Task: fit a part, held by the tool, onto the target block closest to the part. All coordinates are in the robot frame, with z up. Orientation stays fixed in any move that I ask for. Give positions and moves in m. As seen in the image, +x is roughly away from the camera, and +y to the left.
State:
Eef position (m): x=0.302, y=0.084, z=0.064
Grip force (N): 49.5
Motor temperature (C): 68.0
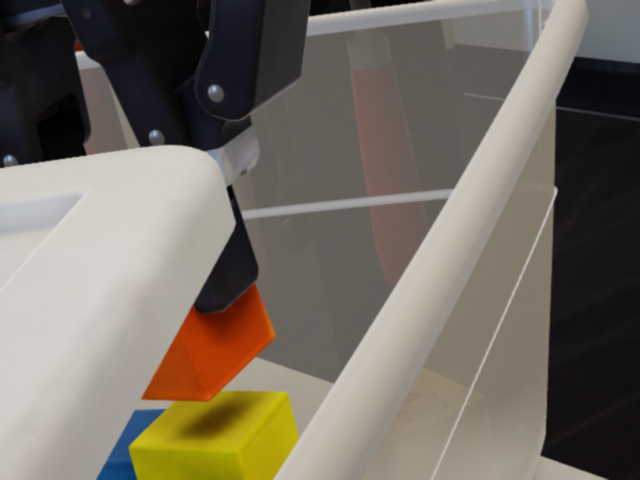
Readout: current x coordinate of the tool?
0.302 m
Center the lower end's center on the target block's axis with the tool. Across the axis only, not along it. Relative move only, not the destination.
x=0.000, y=0.000, z=0.000
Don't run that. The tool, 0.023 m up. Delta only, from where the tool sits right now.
x=0.000, y=0.000, z=0.023
